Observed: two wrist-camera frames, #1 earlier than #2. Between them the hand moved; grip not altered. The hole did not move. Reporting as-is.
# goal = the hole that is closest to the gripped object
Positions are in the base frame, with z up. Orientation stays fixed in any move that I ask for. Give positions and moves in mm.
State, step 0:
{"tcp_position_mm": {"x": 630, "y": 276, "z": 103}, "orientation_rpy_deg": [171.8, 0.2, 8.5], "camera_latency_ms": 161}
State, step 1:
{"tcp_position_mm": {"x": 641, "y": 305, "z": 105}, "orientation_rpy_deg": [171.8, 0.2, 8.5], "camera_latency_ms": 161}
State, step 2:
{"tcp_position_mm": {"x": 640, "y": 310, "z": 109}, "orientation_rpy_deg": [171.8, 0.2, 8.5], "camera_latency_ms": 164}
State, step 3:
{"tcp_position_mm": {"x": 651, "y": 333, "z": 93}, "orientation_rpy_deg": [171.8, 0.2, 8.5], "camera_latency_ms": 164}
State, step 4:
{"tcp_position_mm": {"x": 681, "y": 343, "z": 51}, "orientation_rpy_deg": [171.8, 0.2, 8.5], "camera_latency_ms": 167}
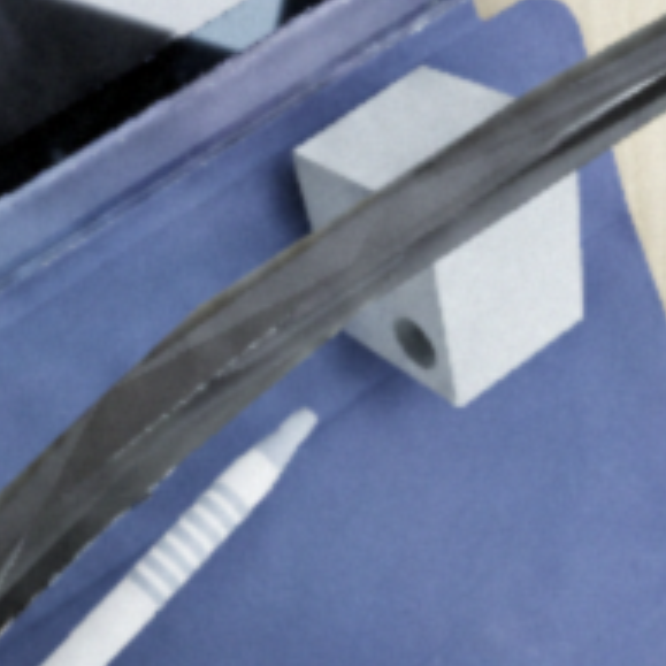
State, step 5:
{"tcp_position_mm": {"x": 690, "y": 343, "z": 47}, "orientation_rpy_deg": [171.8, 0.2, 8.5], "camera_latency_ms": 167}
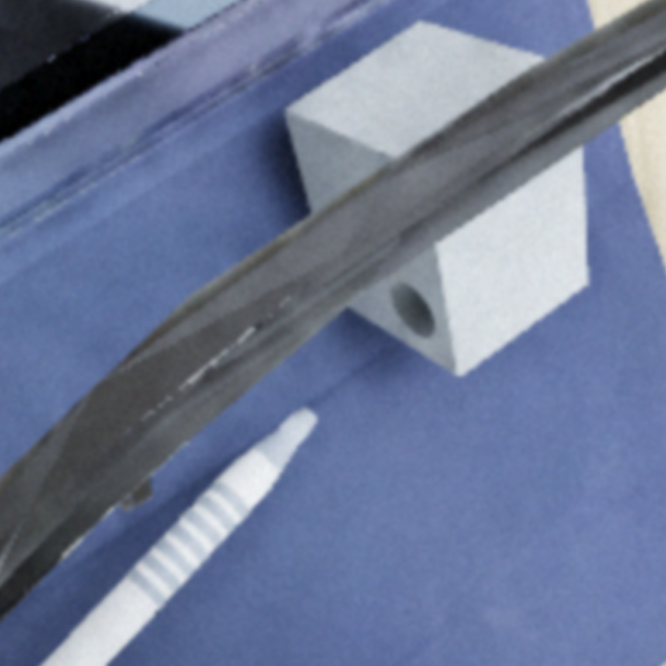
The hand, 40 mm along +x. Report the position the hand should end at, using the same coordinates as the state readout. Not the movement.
{"x": 730, "y": 343, "z": 47}
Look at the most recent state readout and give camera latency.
167 ms
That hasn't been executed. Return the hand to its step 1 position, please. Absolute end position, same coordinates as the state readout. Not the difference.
{"x": 641, "y": 305, "z": 105}
